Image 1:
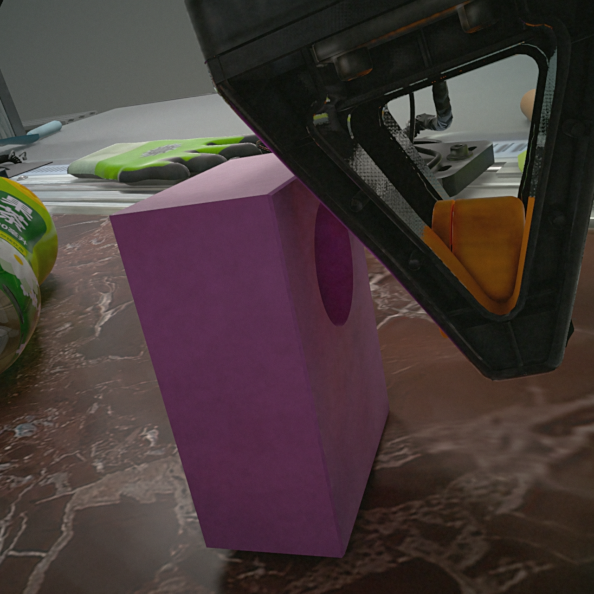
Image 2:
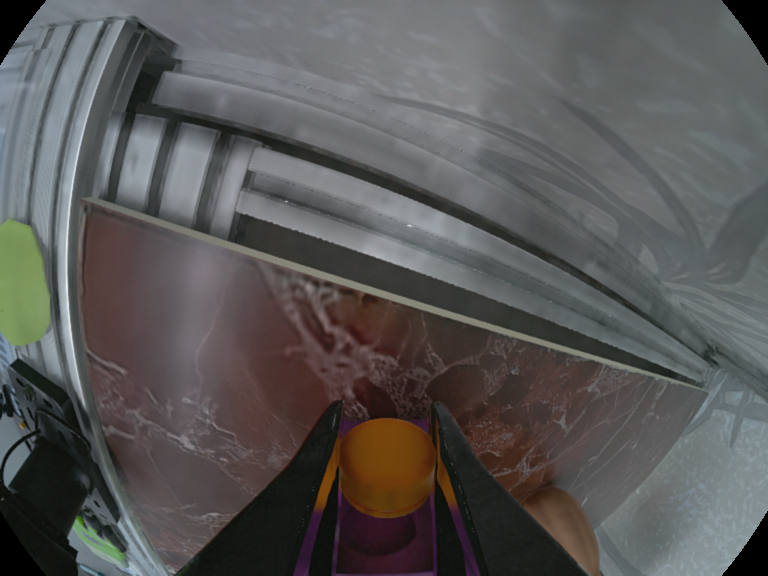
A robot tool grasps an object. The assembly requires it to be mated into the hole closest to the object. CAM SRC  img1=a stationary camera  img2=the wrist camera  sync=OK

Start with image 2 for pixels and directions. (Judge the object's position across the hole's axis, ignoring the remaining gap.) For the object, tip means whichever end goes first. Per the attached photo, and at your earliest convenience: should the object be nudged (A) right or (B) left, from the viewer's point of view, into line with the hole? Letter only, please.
B

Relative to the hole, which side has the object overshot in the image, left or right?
Right

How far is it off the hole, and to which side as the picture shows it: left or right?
3.3 mm to the right

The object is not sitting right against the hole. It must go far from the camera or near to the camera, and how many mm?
Near to the camera, by 3.3 mm.

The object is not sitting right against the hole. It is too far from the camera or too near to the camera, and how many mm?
Too far from the camera, by 3.3 mm.

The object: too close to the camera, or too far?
Too far
